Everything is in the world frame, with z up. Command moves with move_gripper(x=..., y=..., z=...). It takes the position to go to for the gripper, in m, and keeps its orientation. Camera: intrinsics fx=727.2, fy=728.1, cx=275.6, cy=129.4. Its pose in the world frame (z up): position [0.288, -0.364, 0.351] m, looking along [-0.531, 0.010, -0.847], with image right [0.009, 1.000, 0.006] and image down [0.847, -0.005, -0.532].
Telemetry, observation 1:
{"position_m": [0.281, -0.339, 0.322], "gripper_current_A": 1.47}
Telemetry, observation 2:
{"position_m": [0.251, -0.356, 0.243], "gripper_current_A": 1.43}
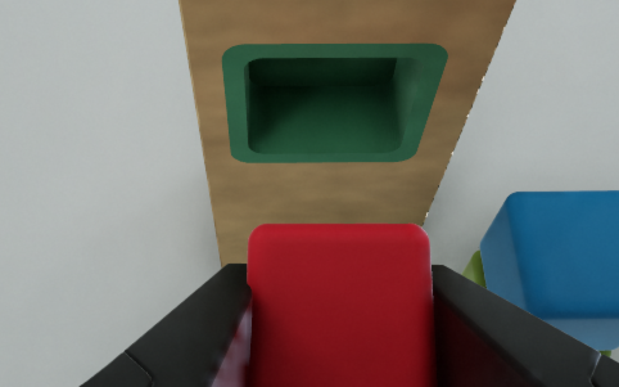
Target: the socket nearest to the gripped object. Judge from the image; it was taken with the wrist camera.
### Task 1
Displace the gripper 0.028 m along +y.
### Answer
move_gripper(x=0.251, y=-0.328, z=0.243)
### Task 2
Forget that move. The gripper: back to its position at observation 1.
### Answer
move_gripper(x=0.281, y=-0.339, z=0.322)
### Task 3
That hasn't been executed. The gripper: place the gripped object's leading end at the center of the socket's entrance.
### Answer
move_gripper(x=0.226, y=-0.355, z=0.240)
